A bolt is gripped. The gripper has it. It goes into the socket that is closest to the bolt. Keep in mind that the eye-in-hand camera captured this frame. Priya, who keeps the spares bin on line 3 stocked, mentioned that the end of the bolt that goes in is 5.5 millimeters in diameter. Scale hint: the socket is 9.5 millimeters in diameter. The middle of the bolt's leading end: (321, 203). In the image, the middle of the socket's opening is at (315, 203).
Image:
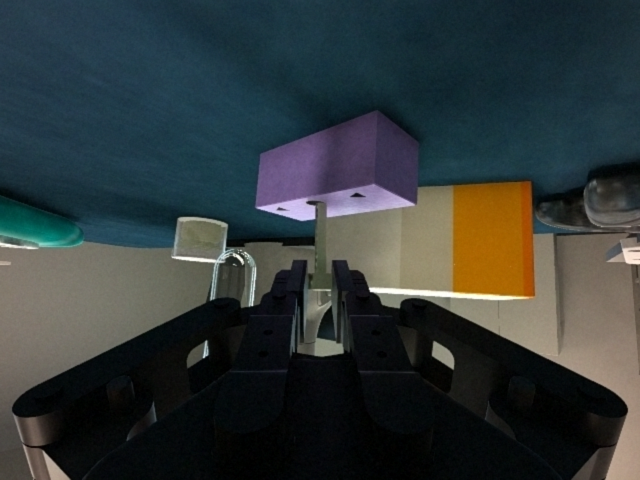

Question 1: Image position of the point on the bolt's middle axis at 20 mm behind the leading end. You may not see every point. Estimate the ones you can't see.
(320, 244)

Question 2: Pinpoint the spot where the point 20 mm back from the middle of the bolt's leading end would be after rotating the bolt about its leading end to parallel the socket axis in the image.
(318, 244)

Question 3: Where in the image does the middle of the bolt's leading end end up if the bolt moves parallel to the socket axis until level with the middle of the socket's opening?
(321, 202)

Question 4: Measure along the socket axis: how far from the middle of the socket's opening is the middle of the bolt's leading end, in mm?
0.9 mm

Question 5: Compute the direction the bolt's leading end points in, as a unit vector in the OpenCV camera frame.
[0.01, -0.98, 0.19]

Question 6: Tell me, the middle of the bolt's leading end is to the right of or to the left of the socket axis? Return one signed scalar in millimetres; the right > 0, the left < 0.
2.8

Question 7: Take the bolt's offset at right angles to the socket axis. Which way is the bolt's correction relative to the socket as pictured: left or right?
Left

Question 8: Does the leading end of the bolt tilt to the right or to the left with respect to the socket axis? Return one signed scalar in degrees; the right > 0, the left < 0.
-3

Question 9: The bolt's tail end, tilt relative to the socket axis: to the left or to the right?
Right

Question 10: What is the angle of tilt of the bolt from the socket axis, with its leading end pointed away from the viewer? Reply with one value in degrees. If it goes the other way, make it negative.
2

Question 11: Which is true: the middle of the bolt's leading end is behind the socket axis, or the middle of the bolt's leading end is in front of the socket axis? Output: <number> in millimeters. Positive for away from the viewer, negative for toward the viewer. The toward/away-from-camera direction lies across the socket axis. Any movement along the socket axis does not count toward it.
-2.9
